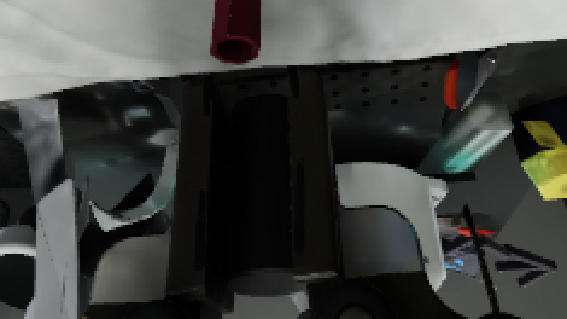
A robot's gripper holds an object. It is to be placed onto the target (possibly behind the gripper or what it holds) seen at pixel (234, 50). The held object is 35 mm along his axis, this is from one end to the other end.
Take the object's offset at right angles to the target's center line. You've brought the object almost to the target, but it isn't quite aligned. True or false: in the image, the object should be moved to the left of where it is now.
True

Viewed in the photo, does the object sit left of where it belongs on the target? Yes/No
No

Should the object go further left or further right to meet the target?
left

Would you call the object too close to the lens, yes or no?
No

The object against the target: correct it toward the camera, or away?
toward the camera

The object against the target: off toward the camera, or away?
away

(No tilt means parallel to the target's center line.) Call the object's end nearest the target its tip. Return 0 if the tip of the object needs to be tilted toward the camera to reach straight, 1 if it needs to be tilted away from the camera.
0
